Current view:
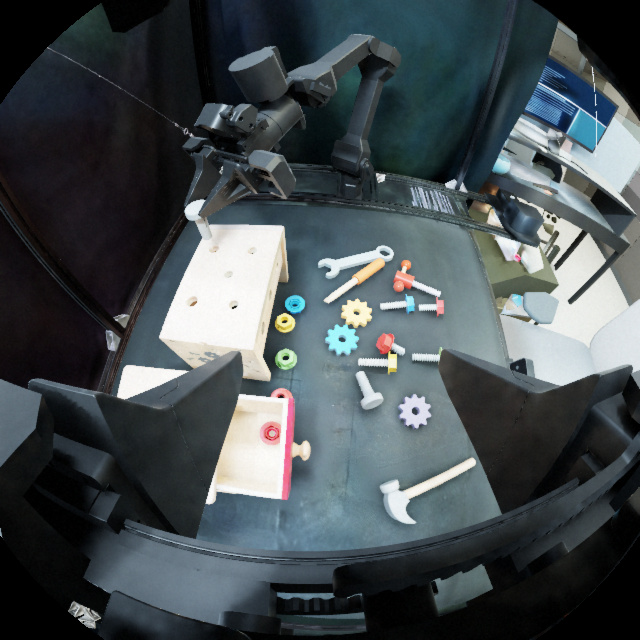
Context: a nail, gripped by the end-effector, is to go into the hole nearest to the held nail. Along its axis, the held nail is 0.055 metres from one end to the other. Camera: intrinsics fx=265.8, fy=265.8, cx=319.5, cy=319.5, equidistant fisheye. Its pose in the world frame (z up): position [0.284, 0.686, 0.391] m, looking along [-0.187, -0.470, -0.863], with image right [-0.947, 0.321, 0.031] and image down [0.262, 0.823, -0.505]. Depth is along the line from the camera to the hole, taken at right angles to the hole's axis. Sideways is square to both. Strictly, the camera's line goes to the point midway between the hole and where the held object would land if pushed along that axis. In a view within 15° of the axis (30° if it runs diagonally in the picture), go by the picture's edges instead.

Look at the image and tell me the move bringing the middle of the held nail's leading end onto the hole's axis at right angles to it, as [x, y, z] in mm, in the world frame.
[-2.9, -1.0, 0.0]

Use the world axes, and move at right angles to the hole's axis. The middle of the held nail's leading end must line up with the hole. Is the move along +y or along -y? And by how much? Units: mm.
Unclear from this view: somewhere between 4.0 mm -y and 6.0 mm +y. I'd look again from closer, or from another side.

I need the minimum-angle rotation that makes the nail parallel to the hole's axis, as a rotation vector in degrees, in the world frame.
[0, -1, 0]

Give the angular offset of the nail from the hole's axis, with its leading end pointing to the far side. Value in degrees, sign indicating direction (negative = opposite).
0

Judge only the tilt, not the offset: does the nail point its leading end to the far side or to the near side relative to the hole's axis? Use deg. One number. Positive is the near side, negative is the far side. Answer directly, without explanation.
0

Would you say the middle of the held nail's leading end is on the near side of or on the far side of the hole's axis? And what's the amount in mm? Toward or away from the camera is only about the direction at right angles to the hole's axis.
Hard to tell from this view: somewhere between 5.0 mm to the near side and 6.0 mm to the far side. A closer look or another angle would help.

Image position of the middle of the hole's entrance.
(214, 248)

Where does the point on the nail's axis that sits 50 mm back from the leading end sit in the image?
(197, 209)

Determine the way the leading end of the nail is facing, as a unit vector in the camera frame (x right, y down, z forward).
[-0.01, 0.50, 0.87]

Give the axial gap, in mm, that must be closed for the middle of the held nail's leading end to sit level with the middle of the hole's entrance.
25.7 mm

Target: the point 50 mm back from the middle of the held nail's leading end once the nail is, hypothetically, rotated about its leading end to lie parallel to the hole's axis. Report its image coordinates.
(197, 209)

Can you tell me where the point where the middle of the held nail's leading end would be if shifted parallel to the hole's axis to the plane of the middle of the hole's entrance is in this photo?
(212, 249)
